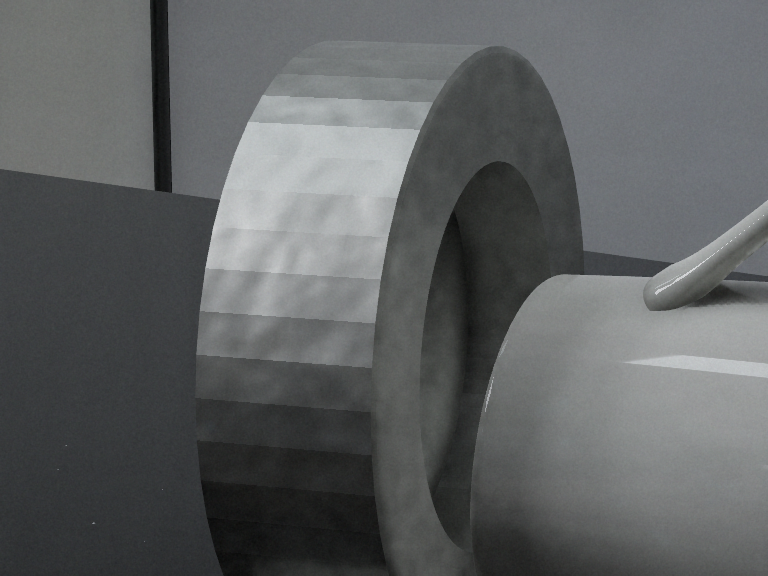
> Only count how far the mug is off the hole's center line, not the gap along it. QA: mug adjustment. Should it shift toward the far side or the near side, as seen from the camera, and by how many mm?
Far side, 6 mm
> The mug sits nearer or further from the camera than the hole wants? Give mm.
Nearer, 6 mm.
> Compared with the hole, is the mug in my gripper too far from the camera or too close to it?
It's too close to the camera.
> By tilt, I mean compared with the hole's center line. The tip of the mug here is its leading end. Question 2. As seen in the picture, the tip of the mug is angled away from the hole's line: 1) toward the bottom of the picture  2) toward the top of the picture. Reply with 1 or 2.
2
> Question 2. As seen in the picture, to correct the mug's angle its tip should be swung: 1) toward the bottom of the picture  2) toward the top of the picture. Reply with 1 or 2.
1
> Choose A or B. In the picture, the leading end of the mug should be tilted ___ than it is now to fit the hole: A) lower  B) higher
A
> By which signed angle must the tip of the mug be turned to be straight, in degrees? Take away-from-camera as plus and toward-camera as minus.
-1.8°
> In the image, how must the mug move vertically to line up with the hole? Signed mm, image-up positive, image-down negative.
+18 mm
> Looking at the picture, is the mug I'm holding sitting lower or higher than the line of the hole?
lower
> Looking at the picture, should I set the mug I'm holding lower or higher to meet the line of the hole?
higher
